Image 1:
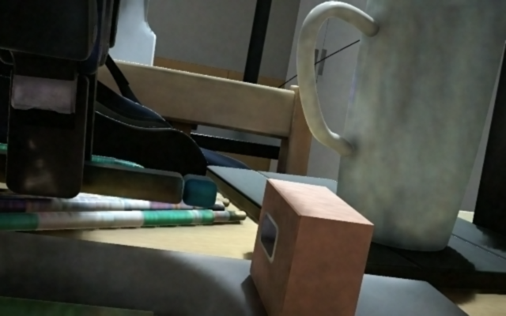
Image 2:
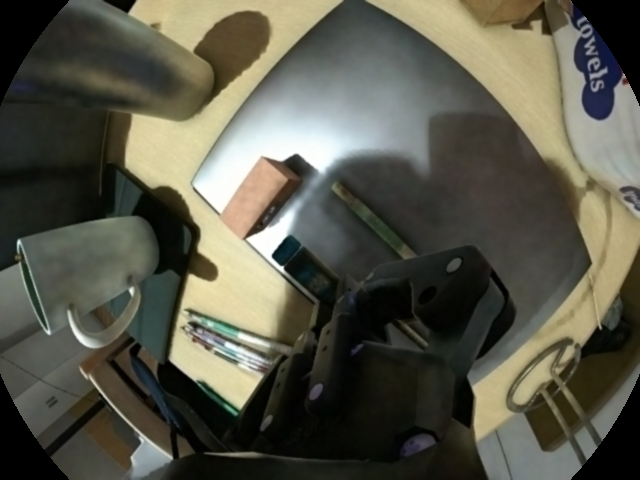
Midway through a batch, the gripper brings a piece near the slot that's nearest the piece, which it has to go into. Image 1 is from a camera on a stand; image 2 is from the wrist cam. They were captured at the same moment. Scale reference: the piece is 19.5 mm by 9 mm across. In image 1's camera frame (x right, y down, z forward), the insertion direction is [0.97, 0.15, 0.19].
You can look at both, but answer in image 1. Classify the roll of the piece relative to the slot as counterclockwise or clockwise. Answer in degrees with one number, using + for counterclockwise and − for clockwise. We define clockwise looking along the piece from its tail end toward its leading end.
6

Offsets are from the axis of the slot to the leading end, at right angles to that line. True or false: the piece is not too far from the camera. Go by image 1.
False

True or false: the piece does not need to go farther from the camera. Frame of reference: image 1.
True

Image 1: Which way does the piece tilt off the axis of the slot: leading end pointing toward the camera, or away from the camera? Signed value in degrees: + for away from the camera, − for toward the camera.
-1

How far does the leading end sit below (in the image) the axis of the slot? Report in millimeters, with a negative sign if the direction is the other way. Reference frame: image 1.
-11.9

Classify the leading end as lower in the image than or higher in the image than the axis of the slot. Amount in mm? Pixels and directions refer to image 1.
Higher, 11.9 mm

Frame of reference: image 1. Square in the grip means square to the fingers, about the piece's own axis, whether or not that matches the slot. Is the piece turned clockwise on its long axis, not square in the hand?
No
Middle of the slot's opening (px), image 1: (268, 235)
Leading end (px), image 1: (214, 192)
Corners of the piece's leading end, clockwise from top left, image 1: (213, 177), (219, 183), (215, 209), (209, 200)
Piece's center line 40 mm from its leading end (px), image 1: (94, 177)
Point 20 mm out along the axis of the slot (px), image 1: (211, 227)
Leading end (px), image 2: (279, 244)
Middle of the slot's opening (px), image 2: (267, 216)
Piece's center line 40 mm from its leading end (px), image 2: (326, 286)
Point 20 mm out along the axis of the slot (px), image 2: (288, 236)
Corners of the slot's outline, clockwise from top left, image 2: (273, 205), (278, 204), (261, 226), (255, 228)
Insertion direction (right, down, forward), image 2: [-0.74, -0.67, -0.01]
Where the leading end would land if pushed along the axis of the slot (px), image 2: (256, 223)
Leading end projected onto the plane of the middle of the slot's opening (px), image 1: (271, 200)
